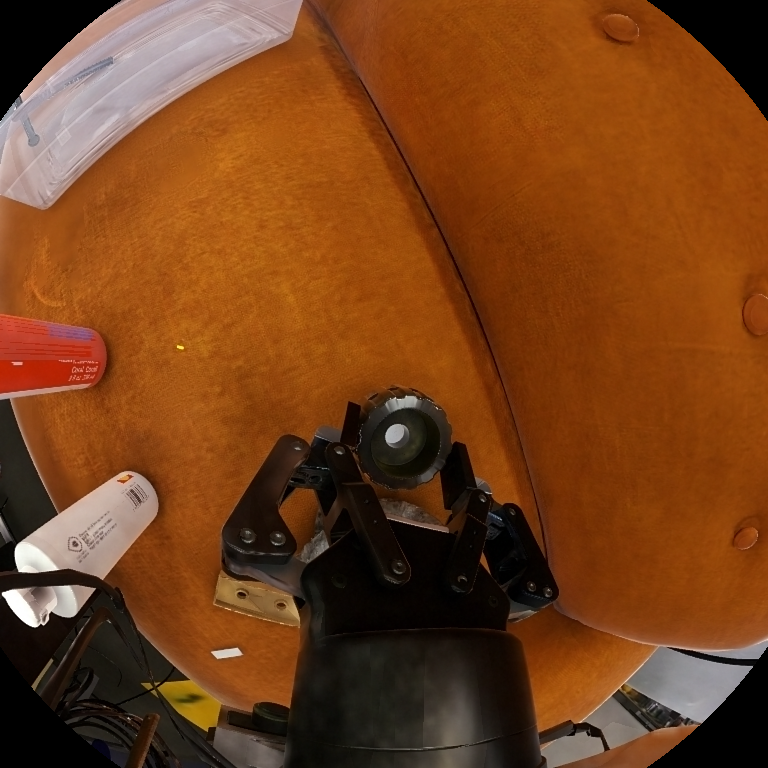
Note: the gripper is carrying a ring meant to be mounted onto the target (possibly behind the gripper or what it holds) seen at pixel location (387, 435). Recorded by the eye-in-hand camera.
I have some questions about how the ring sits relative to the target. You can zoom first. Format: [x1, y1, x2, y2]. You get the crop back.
[330, 360, 460, 490]
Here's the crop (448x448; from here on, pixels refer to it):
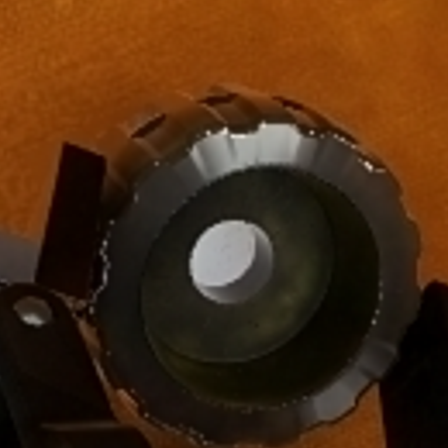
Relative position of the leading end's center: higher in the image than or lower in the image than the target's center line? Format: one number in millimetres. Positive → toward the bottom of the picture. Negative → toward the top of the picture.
-5
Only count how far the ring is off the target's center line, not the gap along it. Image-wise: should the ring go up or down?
Down
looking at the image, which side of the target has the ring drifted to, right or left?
right
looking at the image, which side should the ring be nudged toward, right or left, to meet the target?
left
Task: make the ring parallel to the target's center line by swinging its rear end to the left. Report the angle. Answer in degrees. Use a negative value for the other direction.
1
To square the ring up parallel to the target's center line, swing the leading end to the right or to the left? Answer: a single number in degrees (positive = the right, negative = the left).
1
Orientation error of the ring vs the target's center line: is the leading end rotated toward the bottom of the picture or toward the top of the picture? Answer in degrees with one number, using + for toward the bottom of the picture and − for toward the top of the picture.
-2
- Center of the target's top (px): (198, 261)
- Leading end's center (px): (215, 246)
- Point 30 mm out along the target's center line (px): (236, 299)
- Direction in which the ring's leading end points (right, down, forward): [-0.23, -0.10, 0.97]
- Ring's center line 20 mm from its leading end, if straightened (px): (241, 270)
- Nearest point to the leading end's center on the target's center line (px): (208, 270)
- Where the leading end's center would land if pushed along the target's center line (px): (205, 237)
